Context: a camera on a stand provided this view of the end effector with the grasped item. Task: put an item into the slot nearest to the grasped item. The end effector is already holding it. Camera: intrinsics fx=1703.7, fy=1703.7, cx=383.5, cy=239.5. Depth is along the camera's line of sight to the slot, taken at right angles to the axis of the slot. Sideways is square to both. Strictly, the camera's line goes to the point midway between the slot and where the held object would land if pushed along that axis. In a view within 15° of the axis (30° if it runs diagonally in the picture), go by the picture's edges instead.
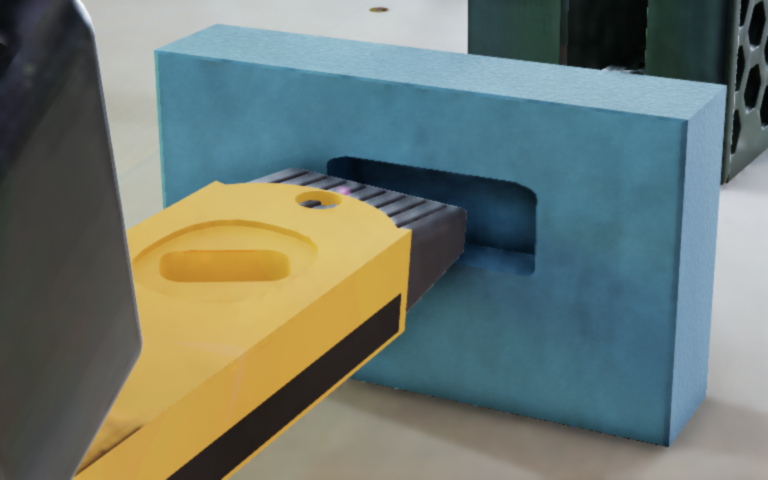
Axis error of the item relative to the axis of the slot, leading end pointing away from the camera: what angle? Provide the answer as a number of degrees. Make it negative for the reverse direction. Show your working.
If it were straight, the item would be seen about 33° from end-on
It's seen about 33° from end-on
Its back end leans 33 - 33 = 0°
=> 0

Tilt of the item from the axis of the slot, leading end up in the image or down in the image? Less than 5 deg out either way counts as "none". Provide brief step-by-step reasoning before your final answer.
Leading end at (377, 207)
50 mm back along its center line: (246, 297)
If it were straight, that would be at (247, 297)
The difference has a component of 0.7 px up in the image
At about 5.77 px/mm, that's 0.7 / 5.77 = 0.1 mm
Its back end leans asin(0.1 / 50) = 0° that way
=> none

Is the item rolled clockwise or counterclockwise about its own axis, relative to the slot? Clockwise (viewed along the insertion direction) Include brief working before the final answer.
Across its leading end, its midline runs from (376, 230) to (379, 184)
Matched to the slot, that would run from (377, 231) to (377, 184)
So it's rolled about 4° clockwise
=> Clockwise

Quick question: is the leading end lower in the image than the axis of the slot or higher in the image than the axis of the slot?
Higher

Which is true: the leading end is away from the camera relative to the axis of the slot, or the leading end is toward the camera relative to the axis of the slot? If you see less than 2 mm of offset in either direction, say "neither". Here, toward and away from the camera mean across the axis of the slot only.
Away

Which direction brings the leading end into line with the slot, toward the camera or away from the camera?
Toward

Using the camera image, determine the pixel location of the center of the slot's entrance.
(428, 214)

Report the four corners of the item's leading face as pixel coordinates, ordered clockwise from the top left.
(292, 164), (470, 206), (466, 253), (290, 208)

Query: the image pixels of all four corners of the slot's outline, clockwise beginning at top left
(326, 153), (537, 185), (534, 277), (328, 241)

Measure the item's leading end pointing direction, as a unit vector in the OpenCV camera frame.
[0.45, -0.33, 0.83]

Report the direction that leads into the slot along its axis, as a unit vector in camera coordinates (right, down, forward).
[0.45, -0.33, 0.83]

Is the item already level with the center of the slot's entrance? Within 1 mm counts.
Yes

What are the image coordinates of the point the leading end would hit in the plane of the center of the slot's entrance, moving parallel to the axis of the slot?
(377, 207)

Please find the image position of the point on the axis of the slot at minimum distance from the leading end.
(428, 214)
